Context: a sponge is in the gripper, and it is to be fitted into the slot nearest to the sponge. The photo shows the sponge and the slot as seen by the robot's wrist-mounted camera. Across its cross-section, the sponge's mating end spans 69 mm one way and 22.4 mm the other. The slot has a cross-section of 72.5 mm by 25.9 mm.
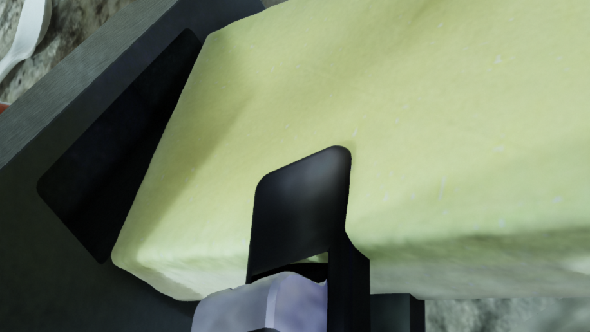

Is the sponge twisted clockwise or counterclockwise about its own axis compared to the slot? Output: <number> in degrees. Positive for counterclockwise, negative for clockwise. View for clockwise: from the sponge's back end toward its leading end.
17
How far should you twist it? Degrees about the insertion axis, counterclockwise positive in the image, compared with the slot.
-17
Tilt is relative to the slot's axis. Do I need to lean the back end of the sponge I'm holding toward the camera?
No.
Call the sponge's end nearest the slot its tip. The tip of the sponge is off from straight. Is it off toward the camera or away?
away
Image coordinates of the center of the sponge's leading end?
(189, 159)
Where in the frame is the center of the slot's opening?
(149, 132)
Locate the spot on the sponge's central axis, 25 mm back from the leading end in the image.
(258, 143)
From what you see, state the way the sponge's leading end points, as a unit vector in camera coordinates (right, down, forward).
[-0.71, 0.16, 0.69]
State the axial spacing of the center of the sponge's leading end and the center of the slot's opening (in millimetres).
11.8
